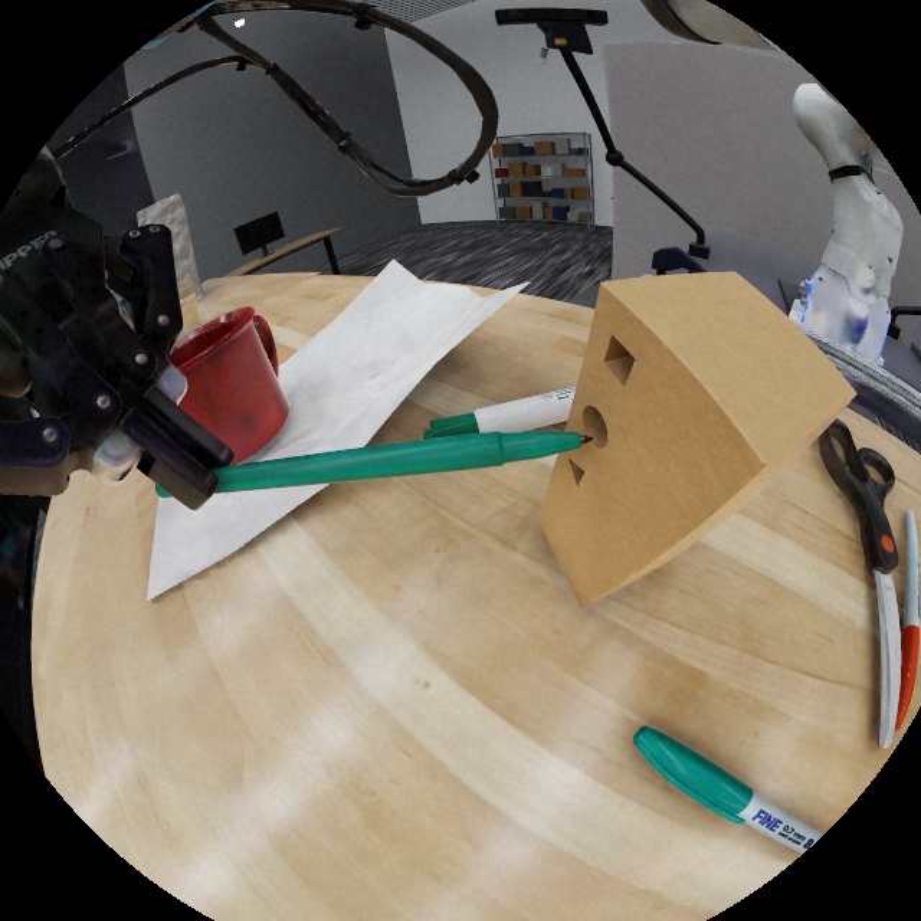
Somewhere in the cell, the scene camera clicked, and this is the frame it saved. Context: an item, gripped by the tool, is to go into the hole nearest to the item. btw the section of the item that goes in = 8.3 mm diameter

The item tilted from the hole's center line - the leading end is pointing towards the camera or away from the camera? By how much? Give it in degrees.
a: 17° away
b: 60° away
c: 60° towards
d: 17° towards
d

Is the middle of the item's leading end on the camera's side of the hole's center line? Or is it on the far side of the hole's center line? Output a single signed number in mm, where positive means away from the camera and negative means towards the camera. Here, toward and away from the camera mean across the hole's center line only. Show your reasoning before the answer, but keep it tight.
Leading end at (592, 438), hole at (594, 427)
Gap along the axis ≈ 0.2 mm
Pushed straight in, it lands at (593, 438)
Its miss has a component of 4.9 px away from the camera
Scale that way ≈ 2.08 px/mm
Offset = 4.9 / 2.08 = 2.4 mm
Answer: 2.4

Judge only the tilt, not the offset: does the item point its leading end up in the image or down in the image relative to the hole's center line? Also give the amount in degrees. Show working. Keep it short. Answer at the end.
Leading end at (592, 438)
50 mm back along its center line: (384, 461)
If it were straight, that would be at (379, 513)
The difference has a component of 51.2 px up in the image
At about 4.42 px/mm, that's 51.2 / 4.42 = 11.6 mm
Its rear end leans asin(11.6 / 50) = 13° that way, so its leading end points down in the image
Answer: 13° down

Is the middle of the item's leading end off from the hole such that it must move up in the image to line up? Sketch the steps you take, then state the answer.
Leading end at (592, 438), hole at (594, 427)
Gap along the axis ≈ 0.2 mm
Pushed straight in, it lands at (593, 438)
Its miss has a component of 10.4 px down in the image
Scale that way ≈ 4.42 px/mm
Offset = 10.4 / 4.42 = 2.4 mm
Answer: Yes
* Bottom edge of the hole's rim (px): (602, 448)
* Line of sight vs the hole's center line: 61°
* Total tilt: 22°
